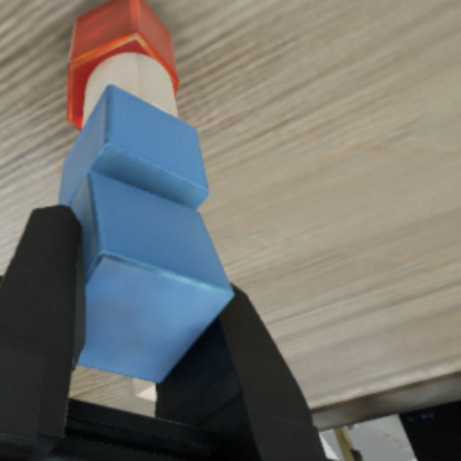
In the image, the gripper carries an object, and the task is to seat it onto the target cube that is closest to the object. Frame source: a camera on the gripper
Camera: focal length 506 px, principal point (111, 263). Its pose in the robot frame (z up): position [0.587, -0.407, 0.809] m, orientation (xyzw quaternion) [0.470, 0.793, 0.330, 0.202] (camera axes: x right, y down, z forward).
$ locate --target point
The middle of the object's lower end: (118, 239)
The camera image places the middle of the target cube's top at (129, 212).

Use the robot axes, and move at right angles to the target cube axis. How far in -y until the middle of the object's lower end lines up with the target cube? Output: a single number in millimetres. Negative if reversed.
-1
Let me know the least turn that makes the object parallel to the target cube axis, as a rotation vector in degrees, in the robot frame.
[3, 8, 0]
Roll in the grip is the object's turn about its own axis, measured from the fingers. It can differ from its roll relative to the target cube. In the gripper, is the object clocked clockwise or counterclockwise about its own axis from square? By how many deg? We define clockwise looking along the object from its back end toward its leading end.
0°
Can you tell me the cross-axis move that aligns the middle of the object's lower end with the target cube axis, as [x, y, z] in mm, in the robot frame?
[-4.5, 0.7, 0.0]
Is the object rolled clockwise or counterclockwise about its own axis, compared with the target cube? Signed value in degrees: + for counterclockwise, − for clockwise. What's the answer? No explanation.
1
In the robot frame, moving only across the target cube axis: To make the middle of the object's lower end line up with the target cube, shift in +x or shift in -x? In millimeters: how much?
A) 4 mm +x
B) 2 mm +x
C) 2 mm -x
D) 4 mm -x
D
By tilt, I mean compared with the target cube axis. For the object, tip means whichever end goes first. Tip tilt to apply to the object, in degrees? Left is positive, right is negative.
-7°
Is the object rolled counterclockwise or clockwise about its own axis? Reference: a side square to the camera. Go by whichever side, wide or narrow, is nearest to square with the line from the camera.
Clockwise
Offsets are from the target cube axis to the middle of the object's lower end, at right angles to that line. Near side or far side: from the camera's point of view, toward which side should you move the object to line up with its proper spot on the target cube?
Near side
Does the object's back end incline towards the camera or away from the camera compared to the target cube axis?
Towards
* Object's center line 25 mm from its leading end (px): (132, 313)
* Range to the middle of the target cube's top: 12.5 cm
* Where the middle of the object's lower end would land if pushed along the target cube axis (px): (118, 223)
